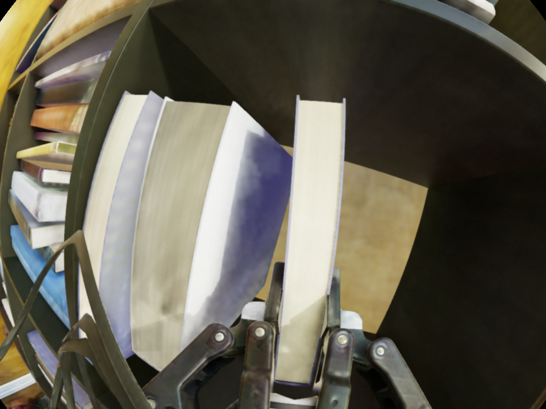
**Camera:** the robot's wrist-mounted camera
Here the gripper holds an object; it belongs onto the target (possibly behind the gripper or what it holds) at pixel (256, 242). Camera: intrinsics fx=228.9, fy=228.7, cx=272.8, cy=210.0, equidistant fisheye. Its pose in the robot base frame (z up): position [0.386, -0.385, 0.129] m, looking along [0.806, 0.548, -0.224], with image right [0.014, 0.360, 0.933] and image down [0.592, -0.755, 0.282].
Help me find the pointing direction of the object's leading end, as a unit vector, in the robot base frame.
[0.07, -0.20, -0.98]
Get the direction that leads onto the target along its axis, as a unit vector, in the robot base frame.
[0.00, 0.00, -1.00]
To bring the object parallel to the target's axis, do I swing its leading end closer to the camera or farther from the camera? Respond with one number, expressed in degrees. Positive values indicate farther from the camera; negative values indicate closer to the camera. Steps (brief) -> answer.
If it were straight, the object would be seen about 84° from end-on
It's seen about 87° from end-on
Its rear end leans 87 - 84 = 3° farther from the camera, so its leading end points closer to the camera
Answer: 3
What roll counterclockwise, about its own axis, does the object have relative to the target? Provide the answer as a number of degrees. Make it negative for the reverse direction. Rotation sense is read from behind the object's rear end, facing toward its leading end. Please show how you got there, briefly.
Across its leading end, its midline runs from (291, 300) to (305, 138)
Matched to the target, that would run from (291, 302) to (305, 139)
So it's rolled about 3° counterclockwise
Answer: 3
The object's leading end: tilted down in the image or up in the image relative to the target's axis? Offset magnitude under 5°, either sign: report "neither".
down
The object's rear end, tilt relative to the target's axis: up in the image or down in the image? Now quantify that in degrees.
up, 12°
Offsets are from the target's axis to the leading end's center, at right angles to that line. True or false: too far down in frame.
False
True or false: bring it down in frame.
True
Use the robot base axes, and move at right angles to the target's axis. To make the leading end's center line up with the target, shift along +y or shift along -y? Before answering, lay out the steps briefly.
Move down in the image ≈ 29.9 mm, along [0.48, -0.87, 0.00]
Move farther from the camera ≈ 1.6 mm, along [0.87, 0.48, 0.00]
y: 29.9 × -0.87 + 1.6 × 0.48 = -25.2 mm
Answer: -y
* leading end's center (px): (299, 224)
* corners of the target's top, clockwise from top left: (233, 99), (298, 163), (264, 285), (179, 384)
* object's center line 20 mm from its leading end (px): (319, 226)
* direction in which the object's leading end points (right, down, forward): [-0.98, -0.09, 0.16]
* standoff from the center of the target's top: 36.3 mm
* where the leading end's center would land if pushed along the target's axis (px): (265, 214)
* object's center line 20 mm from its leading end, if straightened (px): (318, 230)
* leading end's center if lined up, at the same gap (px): (290, 253)
